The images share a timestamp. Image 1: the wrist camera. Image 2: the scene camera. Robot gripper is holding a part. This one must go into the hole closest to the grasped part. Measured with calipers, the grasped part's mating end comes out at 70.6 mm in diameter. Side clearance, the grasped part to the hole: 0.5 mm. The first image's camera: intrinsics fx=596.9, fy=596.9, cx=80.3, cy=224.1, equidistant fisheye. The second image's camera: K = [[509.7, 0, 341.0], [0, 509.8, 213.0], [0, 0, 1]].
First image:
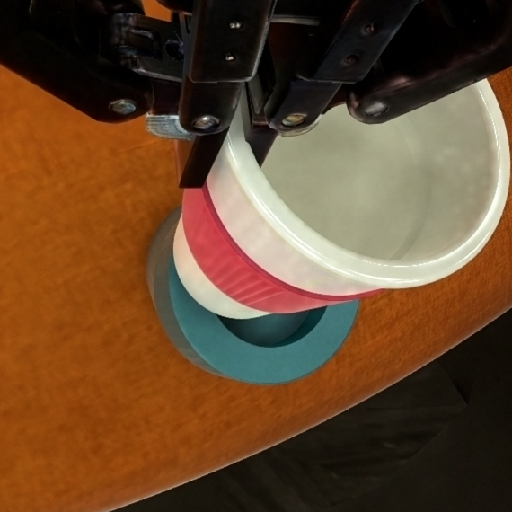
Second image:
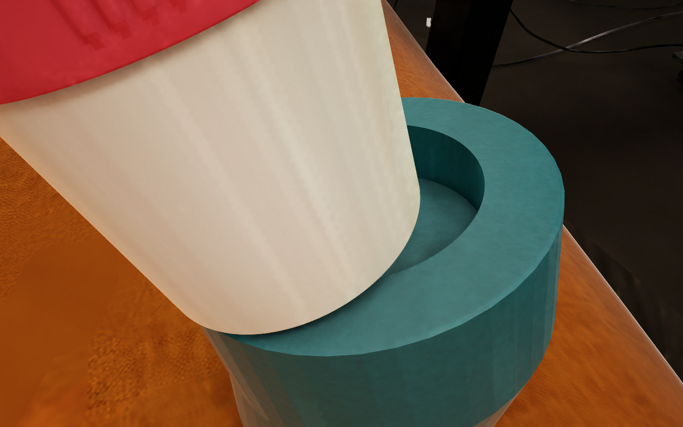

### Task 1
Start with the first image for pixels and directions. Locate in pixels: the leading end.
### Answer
(239, 251)
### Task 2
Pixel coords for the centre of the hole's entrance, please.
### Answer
(271, 278)
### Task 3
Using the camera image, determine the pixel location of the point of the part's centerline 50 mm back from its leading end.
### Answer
(267, 224)
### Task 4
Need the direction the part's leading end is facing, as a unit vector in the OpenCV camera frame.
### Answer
[0.01, 0.27, 0.96]
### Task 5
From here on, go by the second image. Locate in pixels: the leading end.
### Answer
(289, 220)
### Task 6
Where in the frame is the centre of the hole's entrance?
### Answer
(355, 190)
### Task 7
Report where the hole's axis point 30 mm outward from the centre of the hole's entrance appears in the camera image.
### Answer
(332, 96)
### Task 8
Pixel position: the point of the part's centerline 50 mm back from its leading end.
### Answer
(192, 44)
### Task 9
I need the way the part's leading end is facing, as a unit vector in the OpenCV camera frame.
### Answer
[0.31, 0.69, 0.65]
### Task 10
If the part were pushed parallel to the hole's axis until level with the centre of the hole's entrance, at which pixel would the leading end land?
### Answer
(296, 239)
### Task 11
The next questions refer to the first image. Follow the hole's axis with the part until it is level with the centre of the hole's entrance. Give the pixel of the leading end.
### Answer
(235, 253)
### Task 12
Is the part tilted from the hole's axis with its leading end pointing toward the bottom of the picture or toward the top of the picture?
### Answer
down
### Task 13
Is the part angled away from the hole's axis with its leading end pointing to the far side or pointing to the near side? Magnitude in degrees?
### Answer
far side, 3 degrees
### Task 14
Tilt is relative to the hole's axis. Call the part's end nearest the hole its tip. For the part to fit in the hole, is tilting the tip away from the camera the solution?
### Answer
No
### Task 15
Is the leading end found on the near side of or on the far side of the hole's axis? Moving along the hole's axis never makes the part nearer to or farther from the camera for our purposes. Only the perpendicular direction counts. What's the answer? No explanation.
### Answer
near side
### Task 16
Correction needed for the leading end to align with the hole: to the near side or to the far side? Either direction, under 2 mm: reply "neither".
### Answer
far side
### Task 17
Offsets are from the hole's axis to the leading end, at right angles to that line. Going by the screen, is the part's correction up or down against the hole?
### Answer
The correction is down on the screen.
